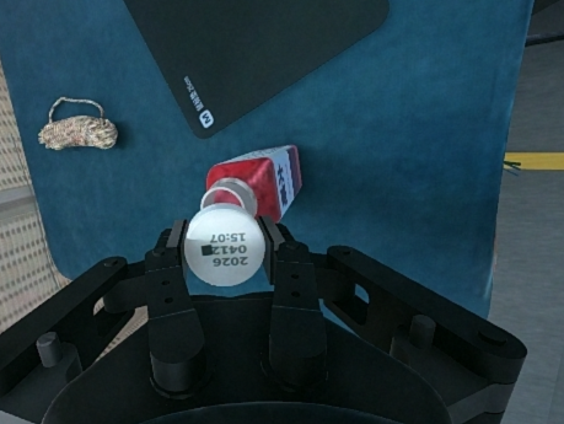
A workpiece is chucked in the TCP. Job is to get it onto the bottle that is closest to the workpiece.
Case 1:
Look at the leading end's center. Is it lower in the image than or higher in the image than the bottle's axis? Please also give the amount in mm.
Lower, 1 mm
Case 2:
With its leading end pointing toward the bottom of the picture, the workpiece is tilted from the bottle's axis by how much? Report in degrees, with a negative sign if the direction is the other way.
8
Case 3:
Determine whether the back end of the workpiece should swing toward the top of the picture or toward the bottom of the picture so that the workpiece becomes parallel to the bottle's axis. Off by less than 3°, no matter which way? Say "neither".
Down
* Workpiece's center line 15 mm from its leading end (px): (224, 248)
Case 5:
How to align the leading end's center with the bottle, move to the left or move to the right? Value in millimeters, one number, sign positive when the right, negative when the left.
-18
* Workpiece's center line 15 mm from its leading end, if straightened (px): (212, 250)
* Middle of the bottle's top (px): (222, 210)
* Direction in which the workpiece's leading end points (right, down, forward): [0.00, -0.17, 0.99]
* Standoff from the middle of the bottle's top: 42 mm
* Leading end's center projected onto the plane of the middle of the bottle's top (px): (247, 215)
